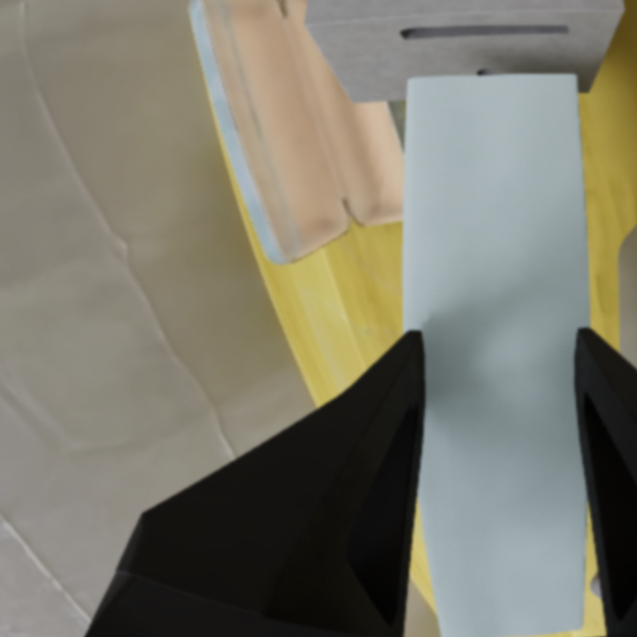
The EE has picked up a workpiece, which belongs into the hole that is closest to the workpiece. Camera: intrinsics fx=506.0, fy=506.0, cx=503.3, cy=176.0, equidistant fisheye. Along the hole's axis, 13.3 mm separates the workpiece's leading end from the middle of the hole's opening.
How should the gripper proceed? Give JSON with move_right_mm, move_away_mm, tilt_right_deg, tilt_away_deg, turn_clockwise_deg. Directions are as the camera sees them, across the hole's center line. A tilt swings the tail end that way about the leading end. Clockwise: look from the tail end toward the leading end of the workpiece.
{"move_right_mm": -1.5, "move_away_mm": 0.0, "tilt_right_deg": 1, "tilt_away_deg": -5, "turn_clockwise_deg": 0}
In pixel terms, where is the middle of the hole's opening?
(485, 29)
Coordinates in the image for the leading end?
(493, 75)
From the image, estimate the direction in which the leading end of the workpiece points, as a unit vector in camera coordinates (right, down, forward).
[-0.03, -0.99, 0.17]
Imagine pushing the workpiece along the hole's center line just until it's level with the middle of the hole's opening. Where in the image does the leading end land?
(491, 29)
